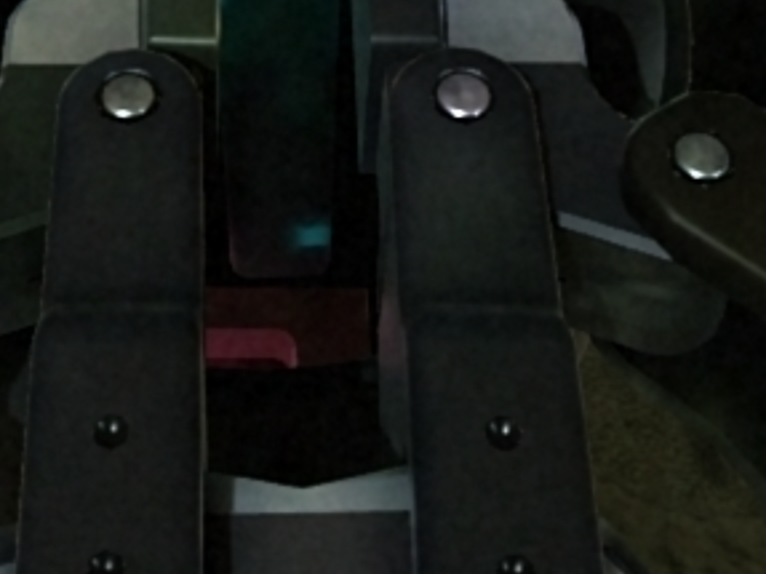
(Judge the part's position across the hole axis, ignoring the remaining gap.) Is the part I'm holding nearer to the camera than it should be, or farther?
It's farther than it should be.
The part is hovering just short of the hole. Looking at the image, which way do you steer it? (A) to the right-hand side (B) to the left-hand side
B
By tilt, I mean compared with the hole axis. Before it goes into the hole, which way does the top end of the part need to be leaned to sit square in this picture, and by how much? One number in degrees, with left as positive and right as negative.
-2°
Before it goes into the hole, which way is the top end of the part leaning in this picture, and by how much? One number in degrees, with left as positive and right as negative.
2°
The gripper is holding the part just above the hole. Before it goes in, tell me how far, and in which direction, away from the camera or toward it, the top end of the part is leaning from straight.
7 degrees, toward the camera
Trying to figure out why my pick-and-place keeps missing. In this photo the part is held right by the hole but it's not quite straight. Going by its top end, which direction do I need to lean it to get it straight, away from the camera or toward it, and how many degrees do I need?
Away from the camera, 7°
